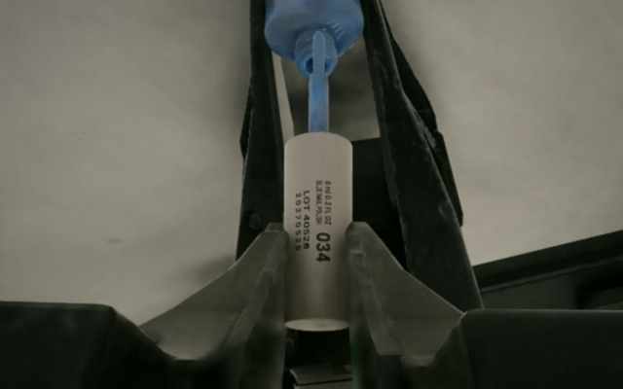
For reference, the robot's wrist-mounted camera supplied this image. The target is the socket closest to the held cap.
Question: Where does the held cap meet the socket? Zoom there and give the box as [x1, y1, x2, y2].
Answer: [220, 0, 370, 150]
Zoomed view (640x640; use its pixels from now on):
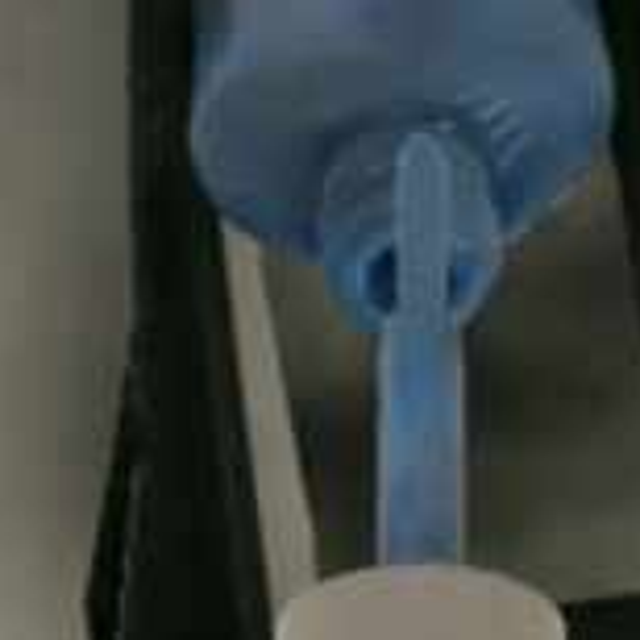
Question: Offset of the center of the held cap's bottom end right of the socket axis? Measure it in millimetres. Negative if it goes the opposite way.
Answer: 1.5
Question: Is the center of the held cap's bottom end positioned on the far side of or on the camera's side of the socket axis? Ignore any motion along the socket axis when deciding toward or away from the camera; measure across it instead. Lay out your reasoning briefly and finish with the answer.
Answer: Leading end at (422, 138), socket at (411, 283)
Gap along the axis ≈ 9.1 mm
Pushed straight in, it lands at (415, 57)
Its miss has a component of 223.8 px towards the camera
Scale that way ≈ 12.6 px/mm
Offset = 223.8 / 12.6 = 17.8 mm
Answer: camera's side
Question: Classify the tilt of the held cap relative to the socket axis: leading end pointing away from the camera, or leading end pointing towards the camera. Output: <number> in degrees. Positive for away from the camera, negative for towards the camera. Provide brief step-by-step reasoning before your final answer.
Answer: If it were straight, the held cap would be seen about 34° from end-on
It's seen about 53° from end-on
Its tail end leans 53 - 34 = 19° away from the camera, so its leading end points towards the camera
Answer: -19
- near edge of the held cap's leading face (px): (421, 124)
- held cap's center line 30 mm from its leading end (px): (420, 565)
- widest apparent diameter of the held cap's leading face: 44 px
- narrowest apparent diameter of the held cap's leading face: 27 px
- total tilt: 20°
